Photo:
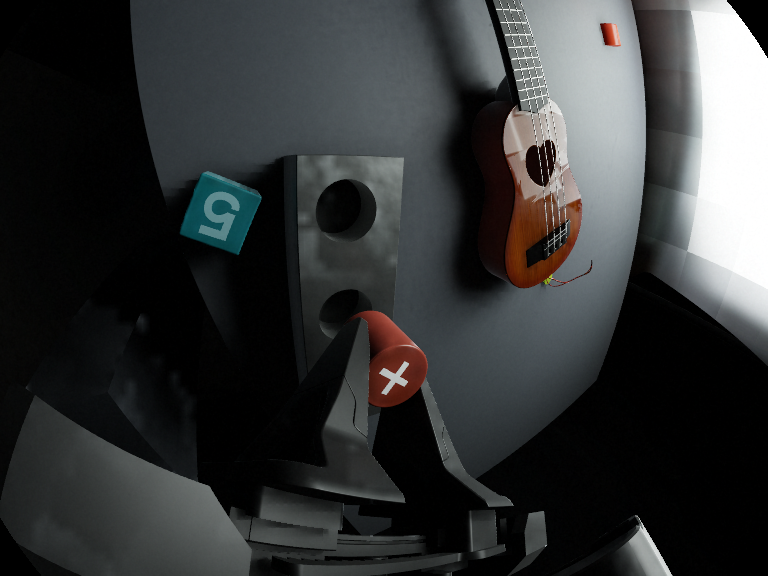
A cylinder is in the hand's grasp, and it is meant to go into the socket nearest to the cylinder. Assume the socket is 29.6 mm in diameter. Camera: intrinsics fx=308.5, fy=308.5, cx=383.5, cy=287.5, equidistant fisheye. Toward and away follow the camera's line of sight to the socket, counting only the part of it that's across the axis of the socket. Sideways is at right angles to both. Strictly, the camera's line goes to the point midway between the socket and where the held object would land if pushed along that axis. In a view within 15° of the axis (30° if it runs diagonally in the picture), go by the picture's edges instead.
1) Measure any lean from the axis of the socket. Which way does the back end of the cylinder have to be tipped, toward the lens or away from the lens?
Away from the lens
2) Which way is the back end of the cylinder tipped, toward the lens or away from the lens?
Toward the lens
